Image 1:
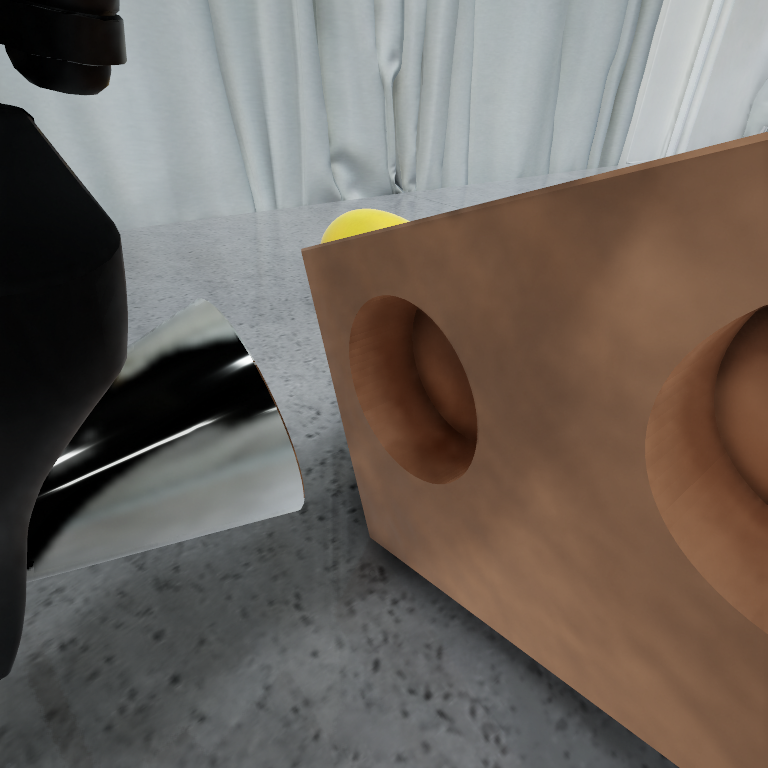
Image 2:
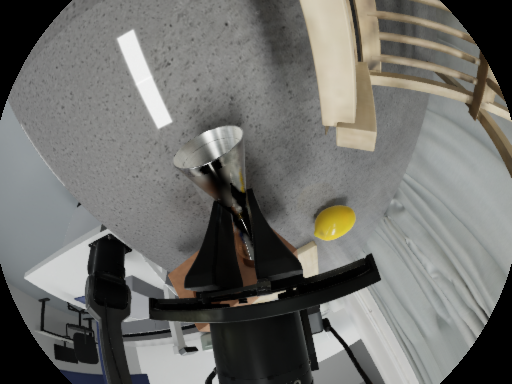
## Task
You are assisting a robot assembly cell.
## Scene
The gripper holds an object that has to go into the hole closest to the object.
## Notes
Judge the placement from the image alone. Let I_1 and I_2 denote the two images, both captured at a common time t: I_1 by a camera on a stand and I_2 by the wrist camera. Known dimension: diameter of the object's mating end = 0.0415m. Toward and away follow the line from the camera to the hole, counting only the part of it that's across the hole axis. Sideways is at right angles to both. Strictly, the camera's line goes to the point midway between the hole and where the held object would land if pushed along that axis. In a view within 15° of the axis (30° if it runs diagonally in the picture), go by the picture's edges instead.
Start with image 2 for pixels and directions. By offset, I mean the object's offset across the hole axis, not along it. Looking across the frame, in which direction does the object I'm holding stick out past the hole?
To the right.

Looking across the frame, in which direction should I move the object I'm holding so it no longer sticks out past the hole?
To the left.

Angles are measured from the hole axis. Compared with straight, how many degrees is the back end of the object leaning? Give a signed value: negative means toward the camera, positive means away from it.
+5°

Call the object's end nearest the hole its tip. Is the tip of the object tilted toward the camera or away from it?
toward

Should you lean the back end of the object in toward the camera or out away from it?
toward

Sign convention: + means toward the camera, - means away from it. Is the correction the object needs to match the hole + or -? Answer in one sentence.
The correction is -.
